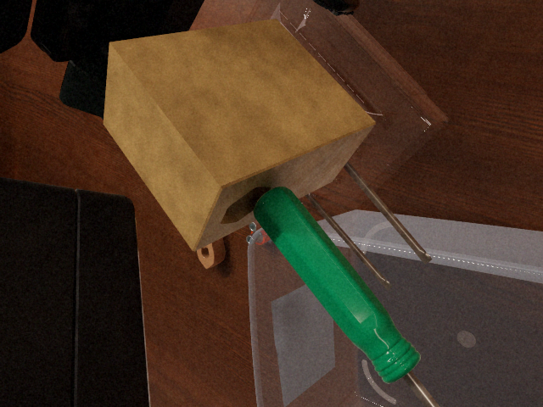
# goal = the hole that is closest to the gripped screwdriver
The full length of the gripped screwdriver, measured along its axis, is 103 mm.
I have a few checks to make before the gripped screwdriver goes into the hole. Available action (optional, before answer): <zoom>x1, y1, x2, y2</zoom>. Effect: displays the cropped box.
<zoom>120, 90, 390, 360</zoom>
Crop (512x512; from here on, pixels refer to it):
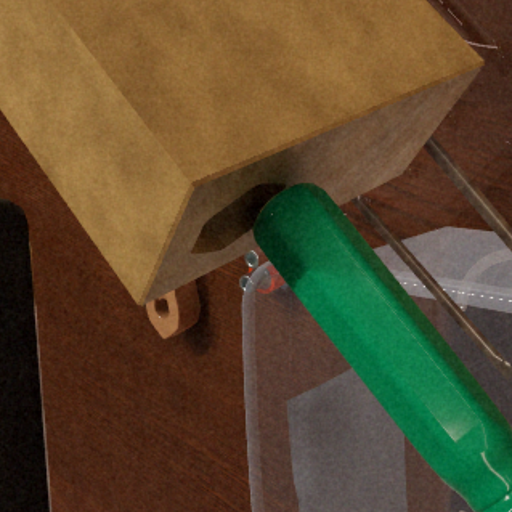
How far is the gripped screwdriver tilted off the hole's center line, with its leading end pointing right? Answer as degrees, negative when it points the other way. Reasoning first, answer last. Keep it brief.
Leading end at [278, 200]
30 mm back along its center line: [418, 378]
If it were straight, that would be at [420, 377]
The difference has a component of 2.4 px left
At about 7.92 px/mm, that's 2.4 / 7.92 = 0.3 mm
Its tail end leans asin(0.3 / 30) = 1° that way, so its leading end points right
Answer: +1
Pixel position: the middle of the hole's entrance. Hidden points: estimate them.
[239, 218]
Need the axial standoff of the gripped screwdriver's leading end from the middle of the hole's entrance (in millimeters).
1.4 mm
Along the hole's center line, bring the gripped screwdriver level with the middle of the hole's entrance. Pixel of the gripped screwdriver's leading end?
[272, 192]
